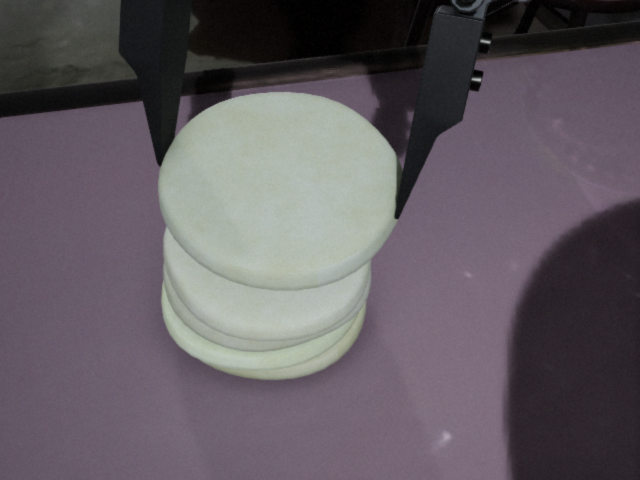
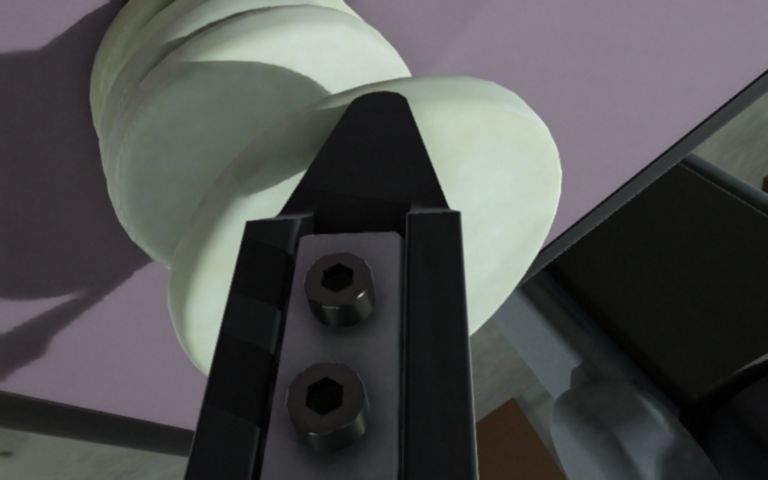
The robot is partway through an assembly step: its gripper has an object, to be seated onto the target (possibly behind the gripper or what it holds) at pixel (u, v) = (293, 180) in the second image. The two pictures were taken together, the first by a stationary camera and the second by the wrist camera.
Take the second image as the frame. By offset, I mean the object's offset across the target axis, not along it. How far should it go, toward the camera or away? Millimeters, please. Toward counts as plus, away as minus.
-5.2 mm

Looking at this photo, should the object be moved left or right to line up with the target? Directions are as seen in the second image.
It should be moved left.

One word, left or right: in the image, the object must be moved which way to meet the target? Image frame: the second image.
left

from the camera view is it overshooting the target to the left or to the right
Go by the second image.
to the right
